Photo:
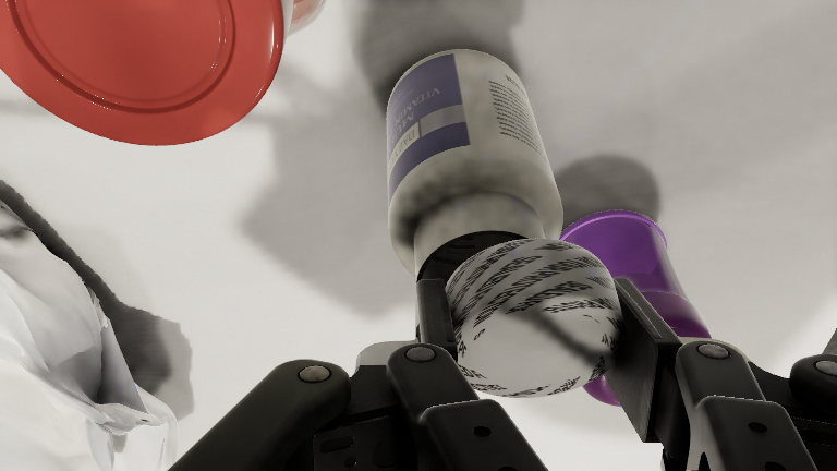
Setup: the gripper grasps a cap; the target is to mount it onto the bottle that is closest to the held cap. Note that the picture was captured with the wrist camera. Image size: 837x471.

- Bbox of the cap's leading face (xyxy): [442, 236, 610, 342]
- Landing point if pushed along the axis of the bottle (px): (521, 274)
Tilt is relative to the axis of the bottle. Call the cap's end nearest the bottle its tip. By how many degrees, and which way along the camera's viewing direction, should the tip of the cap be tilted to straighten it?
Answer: 6° away from the camera
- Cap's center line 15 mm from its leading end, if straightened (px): (536, 342)
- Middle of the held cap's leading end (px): (525, 293)
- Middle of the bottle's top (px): (485, 283)
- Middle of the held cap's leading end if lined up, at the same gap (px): (488, 302)
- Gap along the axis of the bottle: 6.5 mm
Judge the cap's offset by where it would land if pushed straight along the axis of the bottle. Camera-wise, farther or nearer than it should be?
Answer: Nearer
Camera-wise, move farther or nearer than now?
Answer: Farther
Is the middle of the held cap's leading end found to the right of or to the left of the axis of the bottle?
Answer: Right
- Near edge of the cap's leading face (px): (516, 237)
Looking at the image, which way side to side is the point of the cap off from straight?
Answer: Right
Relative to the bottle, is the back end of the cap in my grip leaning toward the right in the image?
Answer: No
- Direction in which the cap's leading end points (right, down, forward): [-0.03, -0.72, 0.69]
